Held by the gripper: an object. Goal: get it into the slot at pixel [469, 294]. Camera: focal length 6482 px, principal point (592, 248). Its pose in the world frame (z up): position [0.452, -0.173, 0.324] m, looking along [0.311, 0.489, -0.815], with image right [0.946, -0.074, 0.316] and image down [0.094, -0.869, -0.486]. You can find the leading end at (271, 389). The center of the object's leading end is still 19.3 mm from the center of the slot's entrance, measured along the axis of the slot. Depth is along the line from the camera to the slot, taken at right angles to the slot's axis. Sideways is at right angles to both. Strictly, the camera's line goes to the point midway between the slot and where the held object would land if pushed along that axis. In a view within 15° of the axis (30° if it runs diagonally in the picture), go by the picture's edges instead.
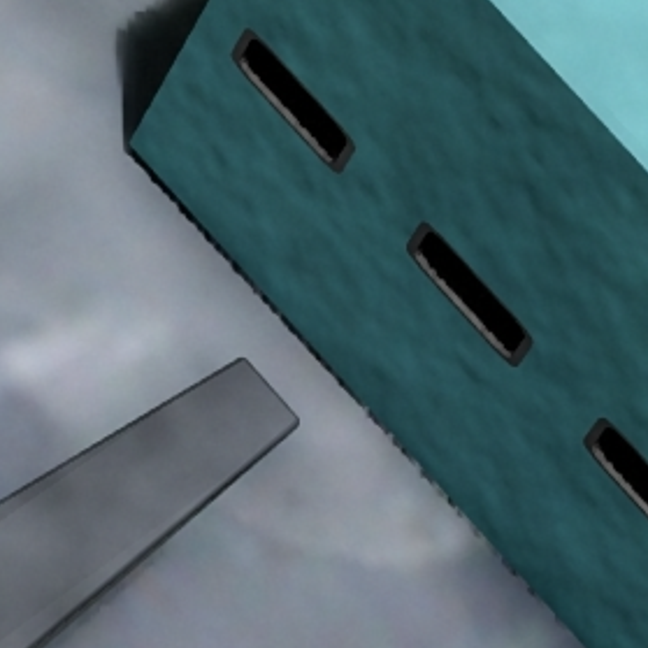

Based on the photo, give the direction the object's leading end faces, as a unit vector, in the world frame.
[0.76, 0.65, 0.03]
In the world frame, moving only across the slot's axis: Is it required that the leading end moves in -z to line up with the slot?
Yes
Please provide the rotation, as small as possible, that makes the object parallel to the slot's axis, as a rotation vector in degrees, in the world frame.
[-1, 1, 1]
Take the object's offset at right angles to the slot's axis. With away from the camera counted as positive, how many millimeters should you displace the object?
8 mm
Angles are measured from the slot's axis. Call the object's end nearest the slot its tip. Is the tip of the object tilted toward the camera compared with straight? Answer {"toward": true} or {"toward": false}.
{"toward": true}
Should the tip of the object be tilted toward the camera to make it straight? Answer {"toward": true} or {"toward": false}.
{"toward": false}
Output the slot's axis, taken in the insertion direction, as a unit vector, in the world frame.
[0.76, 0.65, 0.00]
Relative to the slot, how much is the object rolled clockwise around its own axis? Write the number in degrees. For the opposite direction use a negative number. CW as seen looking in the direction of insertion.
0
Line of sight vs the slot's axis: 57°
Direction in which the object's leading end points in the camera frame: [0.68, -0.50, 0.53]
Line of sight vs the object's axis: 61°
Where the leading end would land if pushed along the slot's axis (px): (509, 215)
